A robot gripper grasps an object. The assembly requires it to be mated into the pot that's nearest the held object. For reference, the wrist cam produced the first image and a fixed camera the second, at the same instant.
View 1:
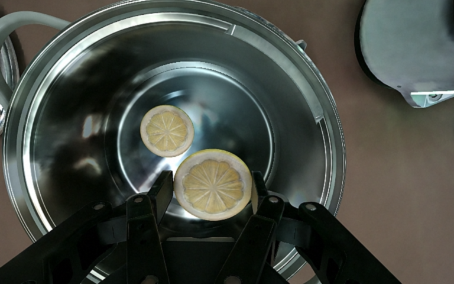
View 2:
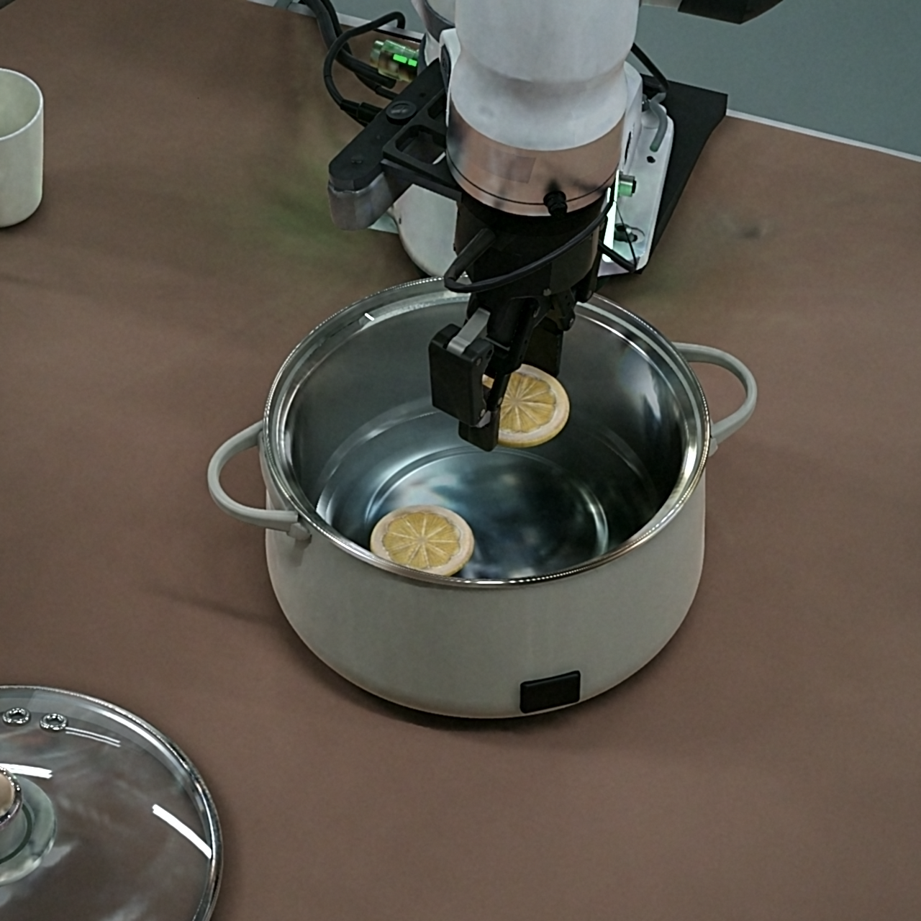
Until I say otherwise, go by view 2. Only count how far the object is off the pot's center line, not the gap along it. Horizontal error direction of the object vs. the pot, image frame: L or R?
R

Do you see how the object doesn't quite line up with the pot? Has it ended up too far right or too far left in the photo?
It's ended up too far right.

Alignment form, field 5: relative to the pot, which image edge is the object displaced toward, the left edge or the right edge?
Right edge

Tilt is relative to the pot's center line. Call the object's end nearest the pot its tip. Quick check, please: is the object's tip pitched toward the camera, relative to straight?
No

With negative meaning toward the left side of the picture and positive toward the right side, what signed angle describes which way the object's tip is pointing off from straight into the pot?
-3°

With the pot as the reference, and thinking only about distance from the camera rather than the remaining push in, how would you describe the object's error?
Further from the camera than the target

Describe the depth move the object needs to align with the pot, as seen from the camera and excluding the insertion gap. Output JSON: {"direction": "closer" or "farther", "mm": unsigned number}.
{"direction": "closer", "mm": 18}

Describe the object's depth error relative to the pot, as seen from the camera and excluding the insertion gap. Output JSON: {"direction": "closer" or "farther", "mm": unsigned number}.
{"direction": "farther", "mm": 18}
